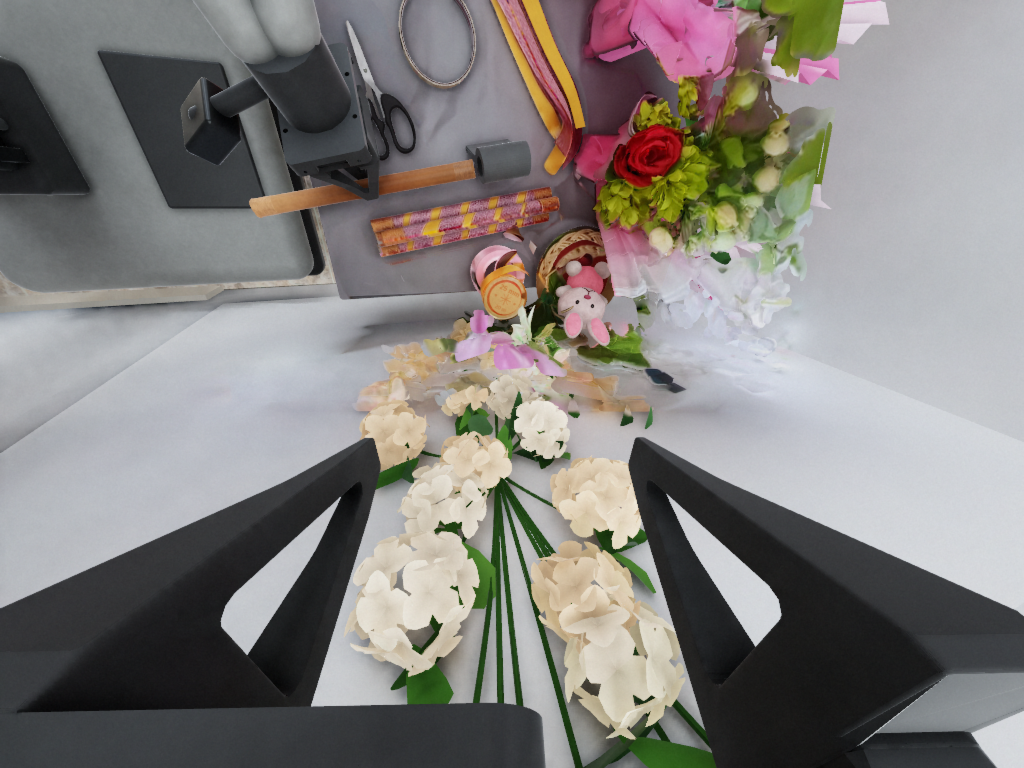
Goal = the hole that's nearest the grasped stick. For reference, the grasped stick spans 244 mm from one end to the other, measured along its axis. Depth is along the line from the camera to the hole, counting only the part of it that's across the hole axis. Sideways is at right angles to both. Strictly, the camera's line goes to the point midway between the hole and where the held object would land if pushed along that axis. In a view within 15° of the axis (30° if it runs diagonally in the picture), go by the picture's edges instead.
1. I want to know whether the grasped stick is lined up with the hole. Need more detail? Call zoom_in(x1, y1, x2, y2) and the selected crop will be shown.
zoom_in(410, 120, 510, 220)
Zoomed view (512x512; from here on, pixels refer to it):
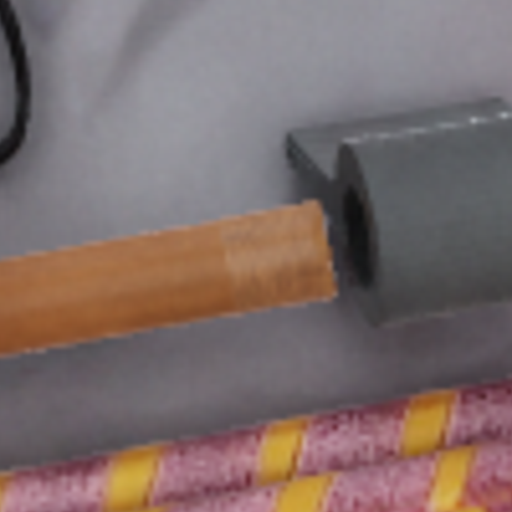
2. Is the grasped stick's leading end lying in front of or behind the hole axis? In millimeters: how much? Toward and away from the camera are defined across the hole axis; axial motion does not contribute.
Unclear from this view: somewhere between 11 mm in front and 10 mm behind. I'd look again from closer, or from another side.
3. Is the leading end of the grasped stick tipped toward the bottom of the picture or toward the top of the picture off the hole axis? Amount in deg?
0°
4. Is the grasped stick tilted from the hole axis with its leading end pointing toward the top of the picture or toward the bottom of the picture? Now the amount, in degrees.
0°
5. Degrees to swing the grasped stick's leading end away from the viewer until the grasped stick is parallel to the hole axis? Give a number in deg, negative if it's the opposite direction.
9
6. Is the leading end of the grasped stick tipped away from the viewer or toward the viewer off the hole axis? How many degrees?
Toward, 9°
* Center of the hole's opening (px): [358, 237]
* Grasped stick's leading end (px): [328, 249]
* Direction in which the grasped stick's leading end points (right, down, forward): [0.98, -0.22, 0.05]
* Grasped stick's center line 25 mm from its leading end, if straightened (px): [219, 268]
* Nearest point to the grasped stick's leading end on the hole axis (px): [321, 243]
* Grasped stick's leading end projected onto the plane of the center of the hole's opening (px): [366, 242]
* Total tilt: 9°
